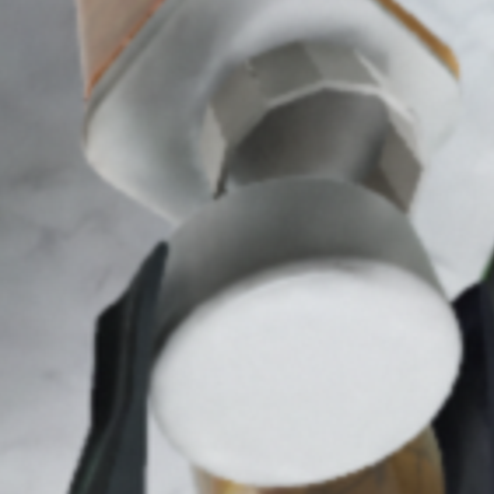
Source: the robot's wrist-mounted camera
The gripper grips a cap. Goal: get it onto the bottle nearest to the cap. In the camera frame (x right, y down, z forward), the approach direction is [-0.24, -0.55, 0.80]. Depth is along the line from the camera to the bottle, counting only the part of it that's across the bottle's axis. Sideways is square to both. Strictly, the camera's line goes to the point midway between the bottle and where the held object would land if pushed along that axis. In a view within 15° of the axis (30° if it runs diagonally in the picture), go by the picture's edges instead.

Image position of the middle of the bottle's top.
(325, 182)

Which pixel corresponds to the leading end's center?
(284, 293)

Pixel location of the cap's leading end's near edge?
(229, 185)

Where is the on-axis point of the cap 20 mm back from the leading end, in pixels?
(311, 391)

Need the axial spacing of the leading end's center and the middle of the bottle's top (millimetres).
23 mm

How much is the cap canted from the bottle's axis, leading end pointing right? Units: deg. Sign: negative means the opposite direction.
4

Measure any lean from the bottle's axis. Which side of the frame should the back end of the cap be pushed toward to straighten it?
Right
